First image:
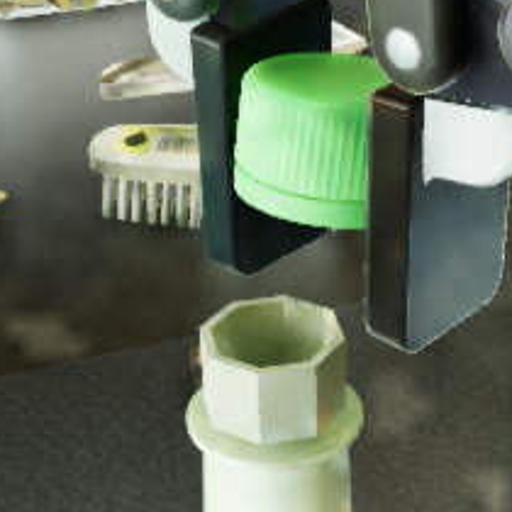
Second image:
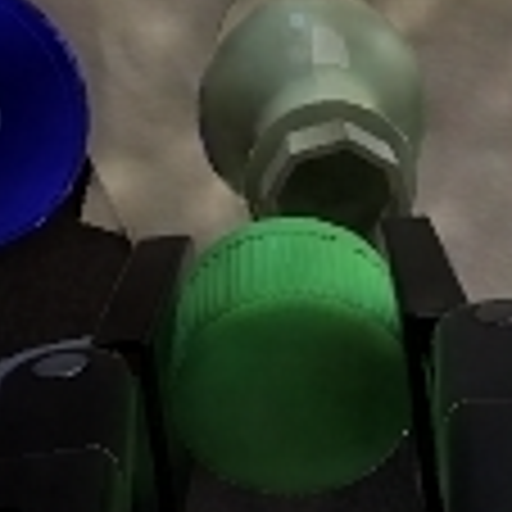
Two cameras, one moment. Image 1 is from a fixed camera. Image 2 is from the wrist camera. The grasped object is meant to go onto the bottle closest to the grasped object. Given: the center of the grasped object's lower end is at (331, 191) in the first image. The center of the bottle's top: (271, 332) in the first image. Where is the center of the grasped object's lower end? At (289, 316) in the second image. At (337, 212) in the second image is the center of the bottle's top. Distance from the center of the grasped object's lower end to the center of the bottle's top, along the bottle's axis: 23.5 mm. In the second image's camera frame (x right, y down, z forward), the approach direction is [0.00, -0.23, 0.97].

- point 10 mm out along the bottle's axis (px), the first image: (269, 272)
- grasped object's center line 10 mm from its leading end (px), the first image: (339, 120)
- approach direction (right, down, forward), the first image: [0.04, 0.85, 0.53]
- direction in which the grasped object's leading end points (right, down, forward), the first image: [-0.07, 0.90, 0.43]
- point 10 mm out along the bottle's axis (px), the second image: (342, 236)
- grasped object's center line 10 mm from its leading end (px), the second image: (292, 368)
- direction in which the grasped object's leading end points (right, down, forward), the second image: [-0.02, -0.38, 0.92]
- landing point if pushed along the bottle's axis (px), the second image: (287, 247)
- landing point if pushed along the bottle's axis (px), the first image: (330, 339)
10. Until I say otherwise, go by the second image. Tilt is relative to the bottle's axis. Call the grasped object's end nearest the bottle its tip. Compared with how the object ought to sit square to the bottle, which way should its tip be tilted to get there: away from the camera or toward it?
Away from the camera
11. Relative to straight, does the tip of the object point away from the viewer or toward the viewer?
toward
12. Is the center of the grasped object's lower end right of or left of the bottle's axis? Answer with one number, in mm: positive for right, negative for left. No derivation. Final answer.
-8
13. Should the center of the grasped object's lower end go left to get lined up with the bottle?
no
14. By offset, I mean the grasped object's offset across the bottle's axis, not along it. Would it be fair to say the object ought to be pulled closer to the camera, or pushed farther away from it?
pulled
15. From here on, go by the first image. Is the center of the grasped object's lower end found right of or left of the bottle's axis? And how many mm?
8 mm right
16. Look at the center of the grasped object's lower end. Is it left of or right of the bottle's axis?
right
